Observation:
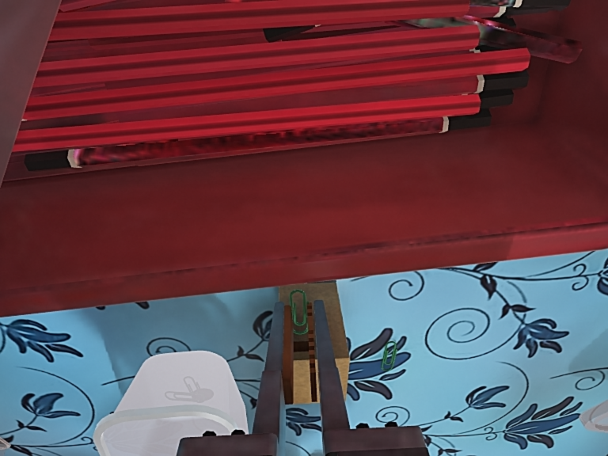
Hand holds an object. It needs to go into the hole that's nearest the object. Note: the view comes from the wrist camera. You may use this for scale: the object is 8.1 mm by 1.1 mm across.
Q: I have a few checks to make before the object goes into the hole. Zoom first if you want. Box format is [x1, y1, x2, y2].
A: [270, 280, 370, 380]
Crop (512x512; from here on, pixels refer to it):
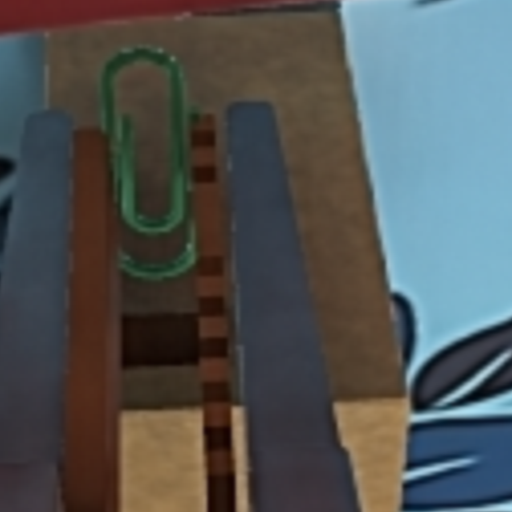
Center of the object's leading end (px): [154, 276]
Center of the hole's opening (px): [160, 339]
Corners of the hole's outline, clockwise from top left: [88, 317], [228, 311], [233, 362], [89, 369]
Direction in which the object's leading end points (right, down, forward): [0.01, 0.78, 0.62]
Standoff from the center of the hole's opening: 6.3 mm
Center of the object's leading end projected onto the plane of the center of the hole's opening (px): [155, 322]
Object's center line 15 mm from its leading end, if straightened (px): [153, 157]
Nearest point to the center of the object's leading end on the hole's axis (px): [159, 293]

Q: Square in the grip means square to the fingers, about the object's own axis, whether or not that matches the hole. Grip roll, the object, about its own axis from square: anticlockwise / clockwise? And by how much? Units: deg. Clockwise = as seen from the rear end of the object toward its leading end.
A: 1 deg clockwise

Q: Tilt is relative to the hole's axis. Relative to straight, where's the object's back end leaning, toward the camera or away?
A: It's leaning toward the camera.

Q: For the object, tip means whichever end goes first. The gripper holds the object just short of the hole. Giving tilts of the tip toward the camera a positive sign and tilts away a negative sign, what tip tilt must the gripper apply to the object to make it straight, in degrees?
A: +4°

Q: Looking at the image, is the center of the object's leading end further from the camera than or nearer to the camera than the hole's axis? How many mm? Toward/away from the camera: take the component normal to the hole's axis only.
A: 1.9 mm further

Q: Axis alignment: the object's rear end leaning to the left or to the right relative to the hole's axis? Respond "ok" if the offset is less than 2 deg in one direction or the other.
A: ok

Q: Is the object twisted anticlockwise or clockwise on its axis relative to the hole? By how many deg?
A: 3 deg clockwise
